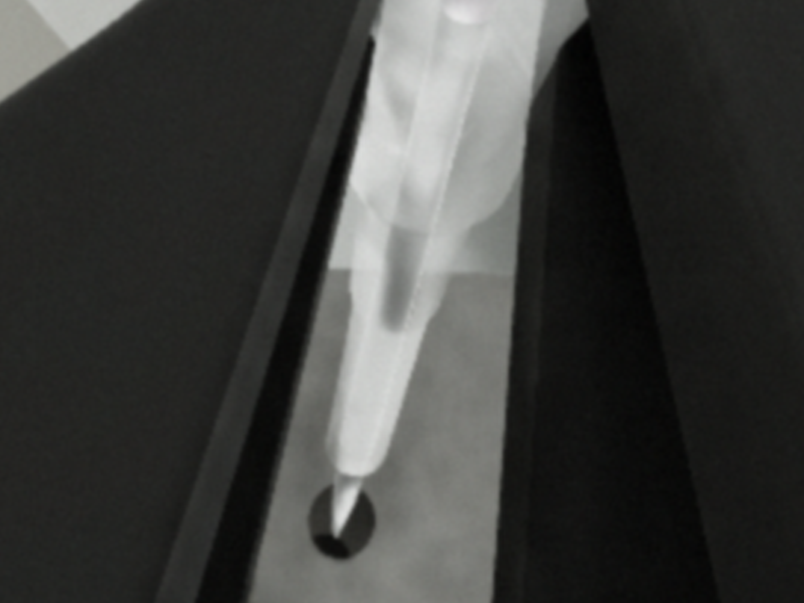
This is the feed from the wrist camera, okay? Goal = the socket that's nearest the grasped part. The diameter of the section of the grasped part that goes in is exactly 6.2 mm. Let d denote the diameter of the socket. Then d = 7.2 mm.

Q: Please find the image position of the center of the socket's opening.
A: (341, 520)

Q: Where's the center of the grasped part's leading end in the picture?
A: (338, 516)

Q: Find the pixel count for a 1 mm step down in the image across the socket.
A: 10.5

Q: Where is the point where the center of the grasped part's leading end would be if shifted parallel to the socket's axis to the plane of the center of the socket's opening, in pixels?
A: (337, 520)

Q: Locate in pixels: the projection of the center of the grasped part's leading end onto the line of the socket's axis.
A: (343, 516)

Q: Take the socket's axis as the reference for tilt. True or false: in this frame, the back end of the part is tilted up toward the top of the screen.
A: True
